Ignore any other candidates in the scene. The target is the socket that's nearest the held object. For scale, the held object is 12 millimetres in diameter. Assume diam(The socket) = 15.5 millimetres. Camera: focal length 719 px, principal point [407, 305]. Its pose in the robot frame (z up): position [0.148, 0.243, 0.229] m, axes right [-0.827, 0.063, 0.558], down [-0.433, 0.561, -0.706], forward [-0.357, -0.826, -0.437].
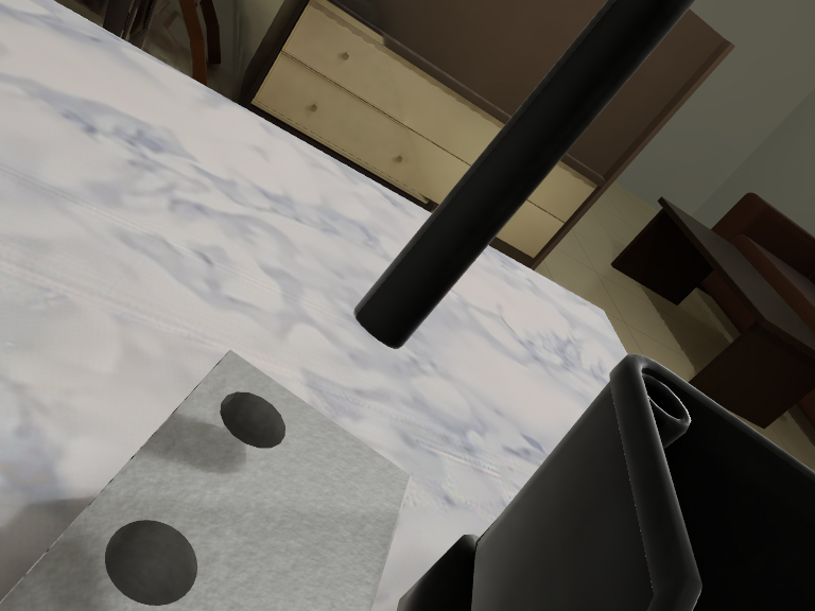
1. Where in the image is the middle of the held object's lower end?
[375, 329]

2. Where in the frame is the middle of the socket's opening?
[253, 419]

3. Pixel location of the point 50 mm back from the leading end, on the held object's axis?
[544, 128]

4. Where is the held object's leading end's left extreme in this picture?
[351, 310]

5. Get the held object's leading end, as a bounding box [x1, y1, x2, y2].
[352, 309, 399, 350]

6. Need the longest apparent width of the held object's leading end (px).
62 px

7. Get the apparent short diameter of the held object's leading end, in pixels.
14 px

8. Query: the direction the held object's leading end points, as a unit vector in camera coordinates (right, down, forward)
[-0.63, 0.75, 0.17]

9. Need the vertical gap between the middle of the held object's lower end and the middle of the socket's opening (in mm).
35.5 mm

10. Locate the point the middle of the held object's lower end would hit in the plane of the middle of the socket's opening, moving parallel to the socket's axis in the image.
[288, 441]

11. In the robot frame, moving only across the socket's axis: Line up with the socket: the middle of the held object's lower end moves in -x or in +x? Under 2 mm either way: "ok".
+x

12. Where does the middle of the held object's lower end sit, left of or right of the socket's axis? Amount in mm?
Right, 9.1 mm

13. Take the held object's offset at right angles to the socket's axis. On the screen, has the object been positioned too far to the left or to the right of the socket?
It has been positioned too far to the right.

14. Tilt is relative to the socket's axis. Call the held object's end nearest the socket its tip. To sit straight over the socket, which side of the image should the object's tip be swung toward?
Right

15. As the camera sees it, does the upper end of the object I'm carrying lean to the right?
Yes

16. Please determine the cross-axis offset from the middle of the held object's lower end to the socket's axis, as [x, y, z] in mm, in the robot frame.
[8.8, -2.2, 0.0]

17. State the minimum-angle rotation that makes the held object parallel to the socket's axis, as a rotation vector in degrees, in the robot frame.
[-14, 8, 0]

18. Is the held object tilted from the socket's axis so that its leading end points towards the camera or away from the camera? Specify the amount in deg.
Towards, 16°

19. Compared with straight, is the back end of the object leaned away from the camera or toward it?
Away from the camera
